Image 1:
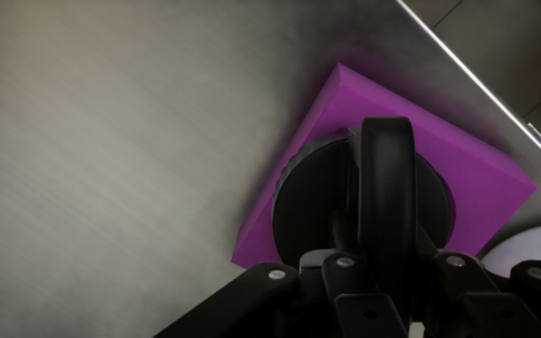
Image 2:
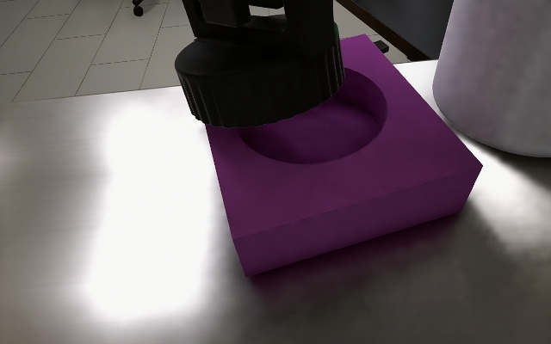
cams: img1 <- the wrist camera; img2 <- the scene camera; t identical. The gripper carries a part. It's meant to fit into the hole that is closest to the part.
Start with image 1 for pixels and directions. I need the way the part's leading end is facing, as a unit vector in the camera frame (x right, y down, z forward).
[0.01, -0.24, 0.97]

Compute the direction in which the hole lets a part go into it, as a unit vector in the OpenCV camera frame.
[0.08, -0.45, 0.89]

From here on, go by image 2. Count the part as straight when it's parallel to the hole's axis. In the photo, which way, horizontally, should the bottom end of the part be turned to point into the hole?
Left

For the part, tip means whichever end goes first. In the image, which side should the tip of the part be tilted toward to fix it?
Left

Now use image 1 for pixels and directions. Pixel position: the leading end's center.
(353, 207)

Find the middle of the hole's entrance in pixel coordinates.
(376, 220)

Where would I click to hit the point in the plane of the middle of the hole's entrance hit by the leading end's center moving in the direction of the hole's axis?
(351, 193)

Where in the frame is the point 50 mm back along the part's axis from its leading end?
(377, 256)

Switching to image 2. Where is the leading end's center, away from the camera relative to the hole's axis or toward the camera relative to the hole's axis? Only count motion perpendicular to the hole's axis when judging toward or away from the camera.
Away

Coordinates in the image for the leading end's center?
(265, 87)

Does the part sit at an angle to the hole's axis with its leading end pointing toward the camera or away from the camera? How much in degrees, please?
Toward, 12 degrees

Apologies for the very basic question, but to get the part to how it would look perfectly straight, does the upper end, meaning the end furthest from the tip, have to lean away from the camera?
No

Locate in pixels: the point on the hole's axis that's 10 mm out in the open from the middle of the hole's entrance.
(307, 89)

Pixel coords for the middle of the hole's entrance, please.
(308, 107)

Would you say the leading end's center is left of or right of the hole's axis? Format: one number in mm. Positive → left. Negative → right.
18.3

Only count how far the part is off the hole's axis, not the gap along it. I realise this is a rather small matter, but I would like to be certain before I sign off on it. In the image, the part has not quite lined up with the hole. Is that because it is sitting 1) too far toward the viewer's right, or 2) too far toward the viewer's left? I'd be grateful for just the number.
2

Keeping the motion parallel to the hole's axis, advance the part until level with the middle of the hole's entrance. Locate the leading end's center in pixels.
(268, 107)

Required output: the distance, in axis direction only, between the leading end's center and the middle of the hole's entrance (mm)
11.6 mm

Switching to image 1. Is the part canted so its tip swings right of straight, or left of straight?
Left
